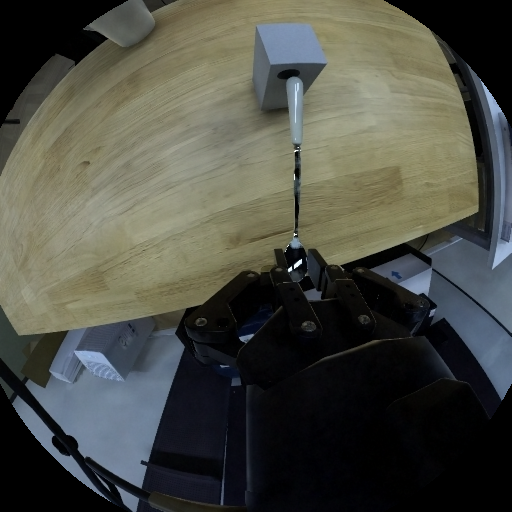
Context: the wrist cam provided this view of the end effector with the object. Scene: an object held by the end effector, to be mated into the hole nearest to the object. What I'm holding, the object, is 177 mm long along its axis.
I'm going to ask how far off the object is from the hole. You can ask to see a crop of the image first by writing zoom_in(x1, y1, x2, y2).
zoom_in(250, 50, 350, 150)
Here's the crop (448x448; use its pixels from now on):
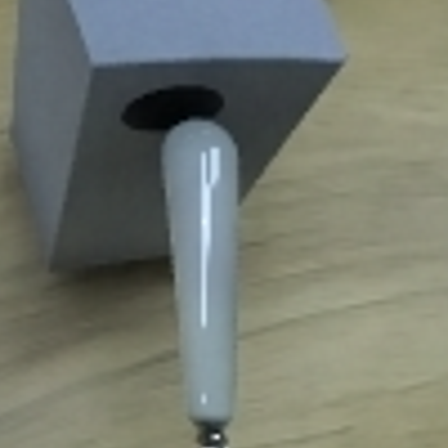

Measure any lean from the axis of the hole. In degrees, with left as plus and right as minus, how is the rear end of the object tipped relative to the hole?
+11°

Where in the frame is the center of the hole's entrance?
(173, 109)

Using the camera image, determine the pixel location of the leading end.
(197, 121)

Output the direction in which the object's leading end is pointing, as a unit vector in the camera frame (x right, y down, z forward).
[-0.02, -0.92, -0.40]

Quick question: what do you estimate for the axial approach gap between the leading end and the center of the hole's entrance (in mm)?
2.5 mm

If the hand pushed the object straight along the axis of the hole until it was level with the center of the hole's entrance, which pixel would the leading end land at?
(194, 111)

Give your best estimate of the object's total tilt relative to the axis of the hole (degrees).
11°
